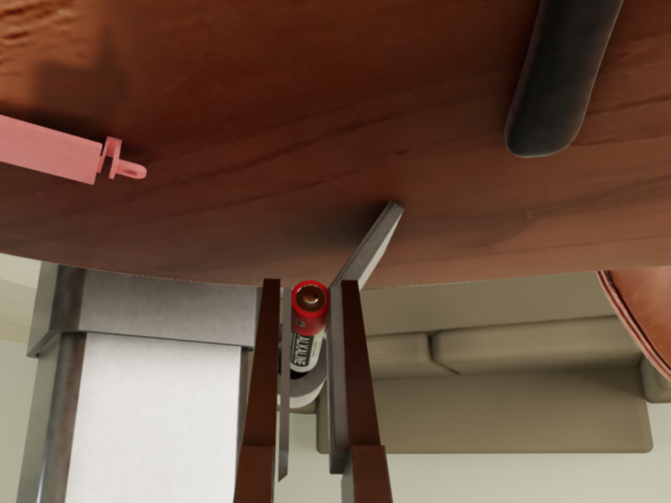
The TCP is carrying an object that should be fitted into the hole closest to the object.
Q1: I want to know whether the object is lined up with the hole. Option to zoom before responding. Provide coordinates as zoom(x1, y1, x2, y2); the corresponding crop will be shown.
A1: zoom(230, 300, 340, 410)
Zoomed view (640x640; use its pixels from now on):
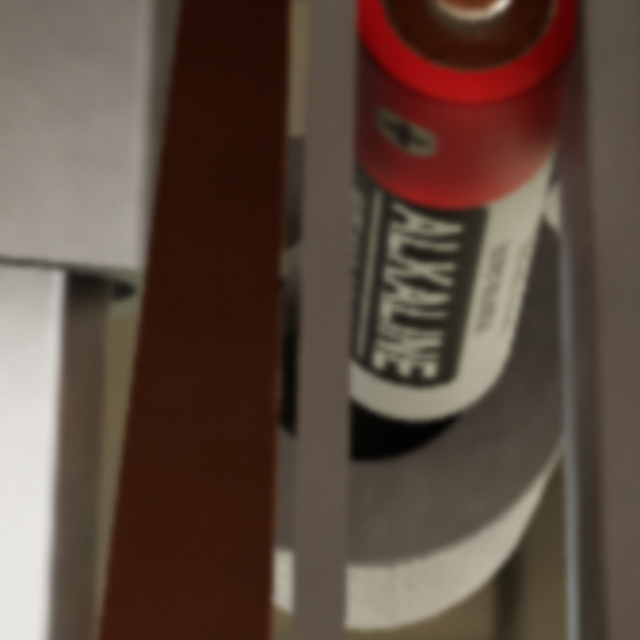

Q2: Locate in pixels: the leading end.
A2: (415, 330)

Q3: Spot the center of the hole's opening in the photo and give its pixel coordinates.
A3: (367, 339)

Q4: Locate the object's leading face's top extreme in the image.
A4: (416, 239)

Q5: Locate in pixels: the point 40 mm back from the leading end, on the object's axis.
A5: (464, 21)

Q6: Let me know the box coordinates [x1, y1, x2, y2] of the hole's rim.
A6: [247, 220, 486, 461]

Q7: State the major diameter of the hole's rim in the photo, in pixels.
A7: 243 px

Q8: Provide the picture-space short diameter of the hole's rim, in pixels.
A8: 237 px

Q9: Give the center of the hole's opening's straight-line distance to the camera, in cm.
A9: 19.1 cm

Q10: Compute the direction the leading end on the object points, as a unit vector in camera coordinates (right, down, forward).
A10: [-0.10, 0.49, 0.87]

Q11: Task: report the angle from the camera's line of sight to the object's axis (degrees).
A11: 19.5 deg

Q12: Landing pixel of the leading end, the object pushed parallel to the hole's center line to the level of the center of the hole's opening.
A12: (414, 341)

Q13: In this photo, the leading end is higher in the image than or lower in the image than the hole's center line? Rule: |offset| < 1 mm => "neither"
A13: neither

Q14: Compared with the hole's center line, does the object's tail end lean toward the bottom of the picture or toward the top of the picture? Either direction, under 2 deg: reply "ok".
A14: up

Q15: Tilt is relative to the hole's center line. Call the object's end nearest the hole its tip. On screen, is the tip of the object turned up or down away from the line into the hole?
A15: down

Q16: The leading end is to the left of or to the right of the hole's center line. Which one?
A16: right

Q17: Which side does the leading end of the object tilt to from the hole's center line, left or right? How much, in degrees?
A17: left, 2.1 deg
